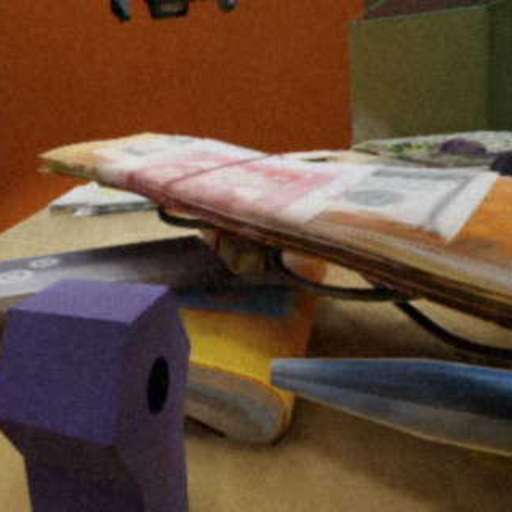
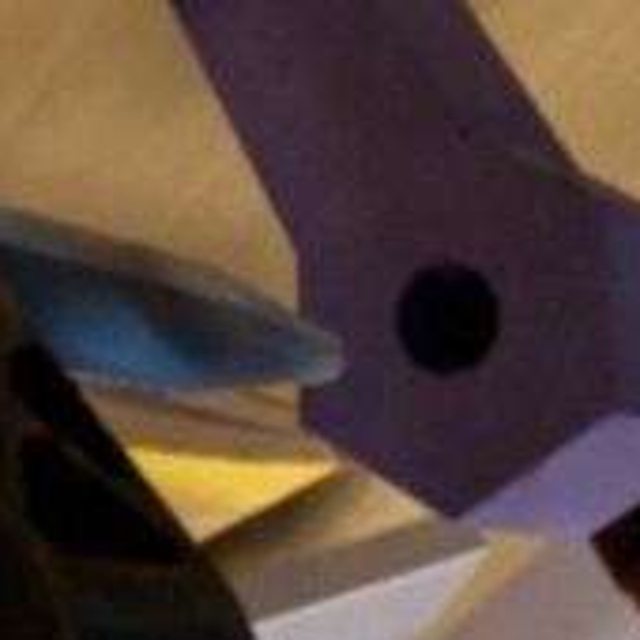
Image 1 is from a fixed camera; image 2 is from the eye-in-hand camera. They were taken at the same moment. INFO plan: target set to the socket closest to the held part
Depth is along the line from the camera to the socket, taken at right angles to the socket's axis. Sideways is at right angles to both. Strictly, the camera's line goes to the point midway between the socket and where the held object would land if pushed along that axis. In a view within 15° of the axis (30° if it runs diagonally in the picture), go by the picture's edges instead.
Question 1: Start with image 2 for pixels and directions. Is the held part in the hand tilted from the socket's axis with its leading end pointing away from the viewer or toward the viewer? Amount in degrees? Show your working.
Leading end at (322, 355)
30 mm back along its center line: (78, 307)
If it were straight, that would be at (86, 308)
The difference has a component of 7.4 px away from the viewer
At about 12.22 px/mm, that's 7.4 / 12.22 = 0.6 mm
Its rear end leans asin(0.6 / 30) = 1° that way, so its leading end points toward the viewer
Final answer: Toward, 1 degree
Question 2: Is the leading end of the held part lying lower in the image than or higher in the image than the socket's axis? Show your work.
Leading end at (322, 355), socket at (446, 318)
Gap along the axis ≈ 17.4 mm
Pushed straight in, it lands at (435, 377)
Its miss has a component of 60.6 px toward the bottom of the picture
Scale that way ≈ 12.61 px/mm
Offset = 60.6 / 12.61 = 4.8 mm
Final answer: Lower
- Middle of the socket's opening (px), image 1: (158, 385)
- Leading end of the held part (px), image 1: (271, 372)
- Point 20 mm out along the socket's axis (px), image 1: (287, 408)
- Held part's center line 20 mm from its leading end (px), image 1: (429, 396)
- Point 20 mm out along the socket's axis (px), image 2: (316, 287)
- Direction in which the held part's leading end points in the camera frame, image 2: [0.65, 0.23, 0.73]
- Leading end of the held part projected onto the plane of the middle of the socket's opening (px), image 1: (164, 356)
